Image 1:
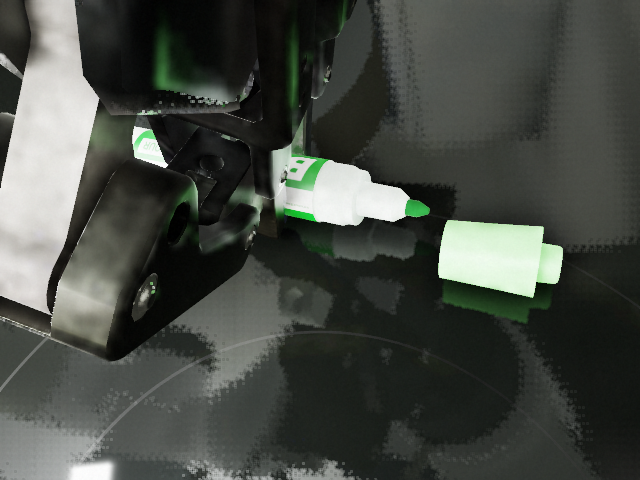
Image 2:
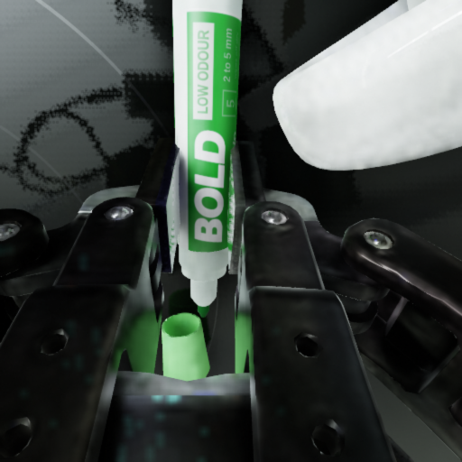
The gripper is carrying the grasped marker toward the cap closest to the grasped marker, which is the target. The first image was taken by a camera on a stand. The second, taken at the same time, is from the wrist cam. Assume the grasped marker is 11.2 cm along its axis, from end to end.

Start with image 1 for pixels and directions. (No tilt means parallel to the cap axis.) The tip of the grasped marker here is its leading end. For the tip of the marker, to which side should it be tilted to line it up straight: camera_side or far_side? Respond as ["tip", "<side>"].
["tip", "far_side"]
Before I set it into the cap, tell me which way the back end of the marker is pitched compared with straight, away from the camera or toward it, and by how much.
Away from the camera by 2°
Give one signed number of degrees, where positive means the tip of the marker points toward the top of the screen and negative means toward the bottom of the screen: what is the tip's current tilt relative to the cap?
-4
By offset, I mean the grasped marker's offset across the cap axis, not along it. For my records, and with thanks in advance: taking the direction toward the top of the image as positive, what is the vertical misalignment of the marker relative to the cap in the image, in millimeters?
+9.3 mm
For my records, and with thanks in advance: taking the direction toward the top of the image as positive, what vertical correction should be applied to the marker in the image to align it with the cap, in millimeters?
-9.3 mm
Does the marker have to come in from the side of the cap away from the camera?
Yes
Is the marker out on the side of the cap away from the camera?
Yes
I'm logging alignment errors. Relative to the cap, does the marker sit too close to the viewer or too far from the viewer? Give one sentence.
It sits too far from the viewer.
